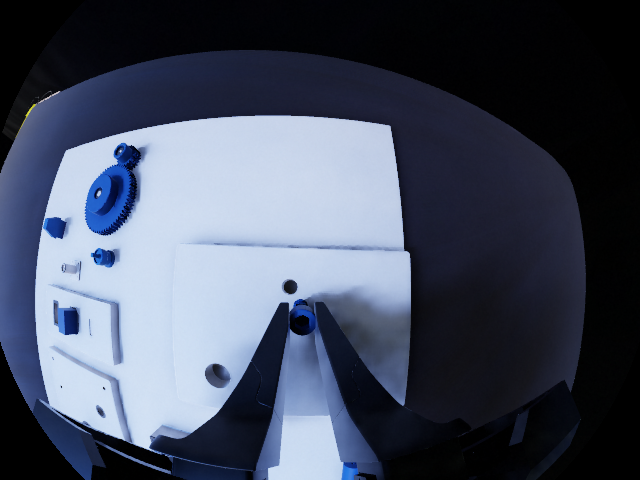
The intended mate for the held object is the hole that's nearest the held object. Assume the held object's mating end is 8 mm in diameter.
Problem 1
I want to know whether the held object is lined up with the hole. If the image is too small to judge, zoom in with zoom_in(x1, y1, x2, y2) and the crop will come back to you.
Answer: zoom_in(240, 250, 340, 350)
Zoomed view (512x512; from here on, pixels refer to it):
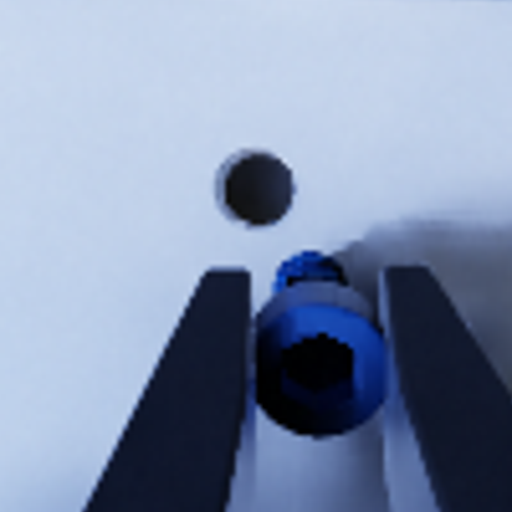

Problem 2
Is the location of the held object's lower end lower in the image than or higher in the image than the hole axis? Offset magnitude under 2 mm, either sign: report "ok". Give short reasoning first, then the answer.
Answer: Leading end at (310, 284), hole at (255, 188)
Gap along the axis ≈ 3.5 mm
Pushed straight in, it lands at (310, 282)
Its miss has a component of 93.7 px toward the bottom of the picture
Scale that way ≈ 8.9 px/mm
Offset = 93.7 / 8.9 = 10.5 mm
Final answer: Lower

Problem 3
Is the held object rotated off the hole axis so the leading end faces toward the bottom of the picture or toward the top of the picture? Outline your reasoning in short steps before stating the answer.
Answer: Leading end at (310, 284)
20 mm back along its center line: (316, 343)
If it were straight, that would be at (311, 300)
The difference has a component of 43.1 px toward the bottom of the picture
At about 10.67 px/mm, that's 43.1 / 10.67 = 4.0 mm
Its tail end leans asin(4.0 / 20) = 12° that way, so its leading end points toward the top of the picture
Final answer: Up
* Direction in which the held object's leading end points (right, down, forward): [-0.11, 0.01, 0.99]
